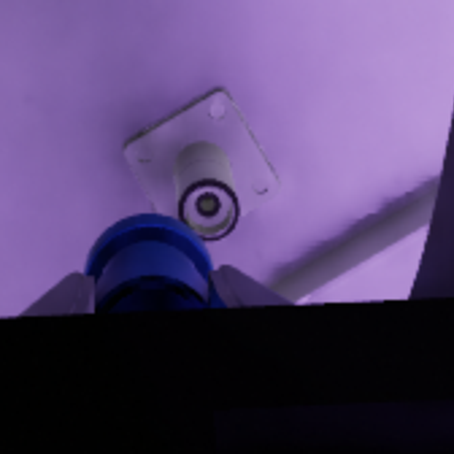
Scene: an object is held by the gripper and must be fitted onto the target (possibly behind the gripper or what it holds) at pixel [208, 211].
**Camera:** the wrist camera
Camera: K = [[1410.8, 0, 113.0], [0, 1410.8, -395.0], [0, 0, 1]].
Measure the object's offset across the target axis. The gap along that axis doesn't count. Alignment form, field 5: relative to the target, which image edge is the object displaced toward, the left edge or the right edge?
Left edge

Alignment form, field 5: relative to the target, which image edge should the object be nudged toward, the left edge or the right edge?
Right edge

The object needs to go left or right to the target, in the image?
Right

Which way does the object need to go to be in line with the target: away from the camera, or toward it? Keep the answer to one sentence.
It needs to go away from the camera.

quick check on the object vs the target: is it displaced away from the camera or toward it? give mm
toward the camera, 6.9 mm
